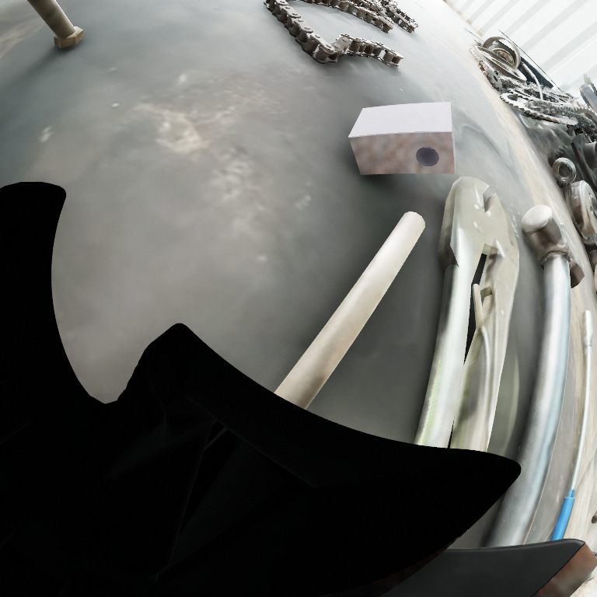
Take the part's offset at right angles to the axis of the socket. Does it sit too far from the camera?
Yes.

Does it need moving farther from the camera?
No.

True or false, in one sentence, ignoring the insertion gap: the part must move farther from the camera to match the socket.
False, it must not move farther from the camera.

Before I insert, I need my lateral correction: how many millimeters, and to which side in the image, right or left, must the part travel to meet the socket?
1.6 mm, right

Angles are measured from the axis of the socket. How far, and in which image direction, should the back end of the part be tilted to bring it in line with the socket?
15° to the right

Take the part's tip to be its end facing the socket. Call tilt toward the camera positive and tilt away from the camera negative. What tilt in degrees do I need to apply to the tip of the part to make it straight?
+4°

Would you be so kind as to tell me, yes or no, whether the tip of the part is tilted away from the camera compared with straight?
Yes
